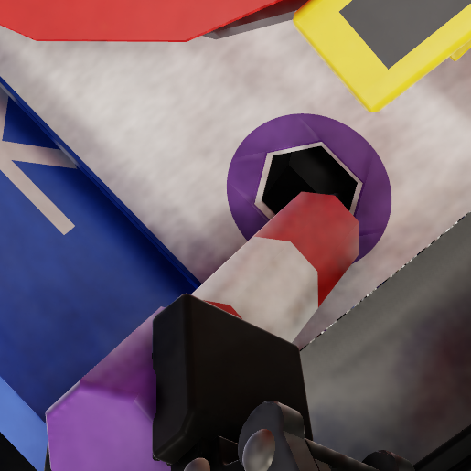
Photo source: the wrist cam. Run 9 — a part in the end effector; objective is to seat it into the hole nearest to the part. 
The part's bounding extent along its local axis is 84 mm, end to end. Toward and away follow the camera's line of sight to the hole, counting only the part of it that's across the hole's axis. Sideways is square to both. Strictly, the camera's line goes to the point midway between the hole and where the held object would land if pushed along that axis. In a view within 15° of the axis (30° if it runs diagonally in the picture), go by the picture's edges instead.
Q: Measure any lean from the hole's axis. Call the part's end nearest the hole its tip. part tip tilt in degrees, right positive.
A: 7
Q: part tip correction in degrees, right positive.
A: -7
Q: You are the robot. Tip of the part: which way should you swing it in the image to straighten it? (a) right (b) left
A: b
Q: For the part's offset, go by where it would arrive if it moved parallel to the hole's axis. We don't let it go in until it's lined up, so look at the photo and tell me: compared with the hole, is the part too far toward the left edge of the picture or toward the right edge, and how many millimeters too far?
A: Toward the right edge, 6 mm
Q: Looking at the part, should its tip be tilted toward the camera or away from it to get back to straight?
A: away
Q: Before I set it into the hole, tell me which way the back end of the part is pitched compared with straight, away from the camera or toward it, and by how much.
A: Away from the camera by 4°
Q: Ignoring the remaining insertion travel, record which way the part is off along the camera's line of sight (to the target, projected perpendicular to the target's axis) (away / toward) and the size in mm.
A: Away, 1 mm
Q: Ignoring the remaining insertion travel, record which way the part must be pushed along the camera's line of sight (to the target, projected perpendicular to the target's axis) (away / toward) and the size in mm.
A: Toward, 1 mm
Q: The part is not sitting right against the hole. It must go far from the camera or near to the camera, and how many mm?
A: Near to the camera, by 1 mm.
